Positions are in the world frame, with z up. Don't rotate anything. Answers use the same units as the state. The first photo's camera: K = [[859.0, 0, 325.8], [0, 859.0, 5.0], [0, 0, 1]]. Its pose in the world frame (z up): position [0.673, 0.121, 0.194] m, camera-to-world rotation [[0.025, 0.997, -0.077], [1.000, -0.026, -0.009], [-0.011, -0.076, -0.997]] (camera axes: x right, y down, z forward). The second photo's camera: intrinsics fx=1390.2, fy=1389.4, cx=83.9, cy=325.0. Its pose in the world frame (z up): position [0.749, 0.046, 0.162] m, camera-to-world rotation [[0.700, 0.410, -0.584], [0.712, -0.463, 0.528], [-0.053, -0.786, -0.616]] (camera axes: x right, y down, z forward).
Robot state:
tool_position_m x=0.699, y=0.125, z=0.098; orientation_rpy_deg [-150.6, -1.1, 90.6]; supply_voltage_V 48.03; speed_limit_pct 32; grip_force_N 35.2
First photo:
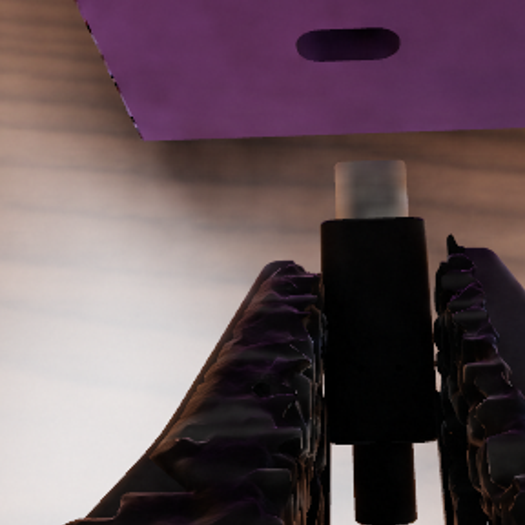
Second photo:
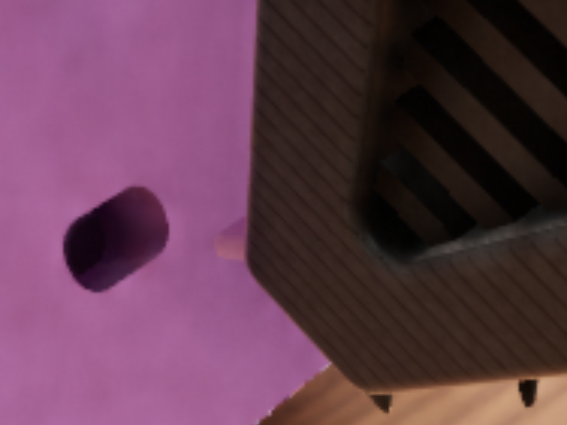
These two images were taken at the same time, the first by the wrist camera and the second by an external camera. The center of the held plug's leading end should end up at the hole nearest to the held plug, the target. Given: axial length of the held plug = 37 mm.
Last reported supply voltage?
48.03 V
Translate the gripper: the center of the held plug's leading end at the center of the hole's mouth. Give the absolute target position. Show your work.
Now at x=0.699, y=0.125, z=0.098
Move by x=-0.014, y=-0.002, z=-0.006
x: 0.699 - 0.014 = 0.685
y: 0.125 - 0.002 = 0.123
z: 0.098 - 0.006 = 0.092
Answer: x=0.685, y=0.123, z=0.092
